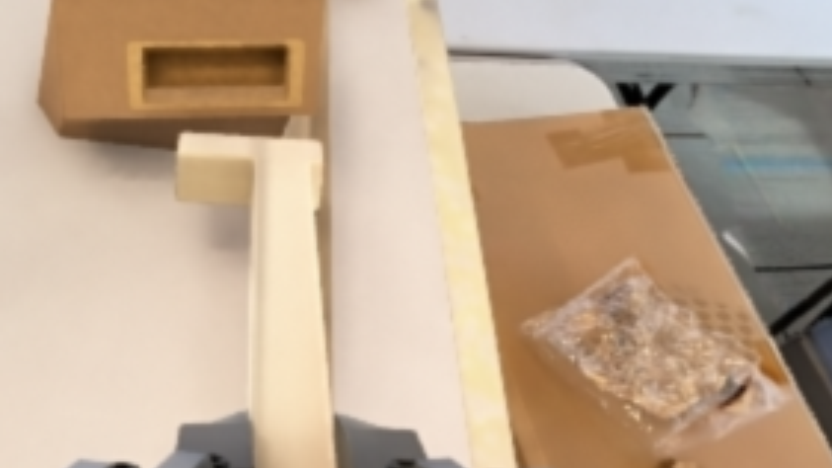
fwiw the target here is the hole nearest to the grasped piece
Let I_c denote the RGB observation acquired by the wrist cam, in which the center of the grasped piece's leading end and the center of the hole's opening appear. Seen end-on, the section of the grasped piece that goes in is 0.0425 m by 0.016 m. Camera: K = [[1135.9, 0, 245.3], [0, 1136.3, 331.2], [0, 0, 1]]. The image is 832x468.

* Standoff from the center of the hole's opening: 14.7 mm
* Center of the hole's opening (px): (216, 74)
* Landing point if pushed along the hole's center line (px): (245, 137)
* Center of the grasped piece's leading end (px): (249, 159)

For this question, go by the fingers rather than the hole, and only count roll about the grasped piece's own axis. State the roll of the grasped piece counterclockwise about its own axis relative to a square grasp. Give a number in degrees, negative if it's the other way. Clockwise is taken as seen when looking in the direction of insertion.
-2

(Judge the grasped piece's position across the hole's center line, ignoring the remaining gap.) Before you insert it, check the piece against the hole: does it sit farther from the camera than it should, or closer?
Farther

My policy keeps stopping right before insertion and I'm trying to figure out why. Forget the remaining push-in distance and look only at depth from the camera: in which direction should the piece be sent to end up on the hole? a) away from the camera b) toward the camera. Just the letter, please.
b
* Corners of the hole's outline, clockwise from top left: (140, 47), (290, 45), (288, 101), (143, 103)

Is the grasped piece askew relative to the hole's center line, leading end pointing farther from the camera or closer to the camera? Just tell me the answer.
Farther

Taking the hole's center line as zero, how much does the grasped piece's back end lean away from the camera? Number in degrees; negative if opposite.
-4
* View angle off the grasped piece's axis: 24°

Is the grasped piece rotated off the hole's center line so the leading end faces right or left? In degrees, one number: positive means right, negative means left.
4

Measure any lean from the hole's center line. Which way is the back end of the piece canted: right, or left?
It's canted left.
